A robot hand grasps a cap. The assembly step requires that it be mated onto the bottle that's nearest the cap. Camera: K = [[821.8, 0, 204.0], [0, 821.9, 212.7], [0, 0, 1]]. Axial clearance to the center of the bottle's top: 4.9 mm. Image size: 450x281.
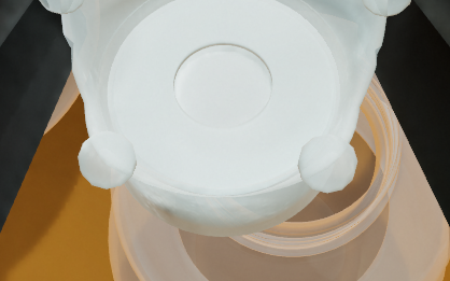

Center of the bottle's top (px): [293, 129]
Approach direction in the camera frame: [0.05, 0.20, 0.98]
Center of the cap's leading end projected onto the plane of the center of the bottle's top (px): [225, 137]
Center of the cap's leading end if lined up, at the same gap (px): [295, 120]
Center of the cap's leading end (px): [224, 129]
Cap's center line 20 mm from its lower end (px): [222, 65]
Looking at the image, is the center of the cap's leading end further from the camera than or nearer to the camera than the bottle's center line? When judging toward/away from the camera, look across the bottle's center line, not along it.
Nearer
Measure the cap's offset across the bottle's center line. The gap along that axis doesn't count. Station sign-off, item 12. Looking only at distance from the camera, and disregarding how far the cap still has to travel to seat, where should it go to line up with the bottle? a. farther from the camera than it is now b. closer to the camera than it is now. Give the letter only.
a
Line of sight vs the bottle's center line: 17°
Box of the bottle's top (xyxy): [188, 32, 400, 232]
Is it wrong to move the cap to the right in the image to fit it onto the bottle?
No
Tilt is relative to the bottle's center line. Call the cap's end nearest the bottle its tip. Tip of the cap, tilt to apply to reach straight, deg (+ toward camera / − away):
-10°
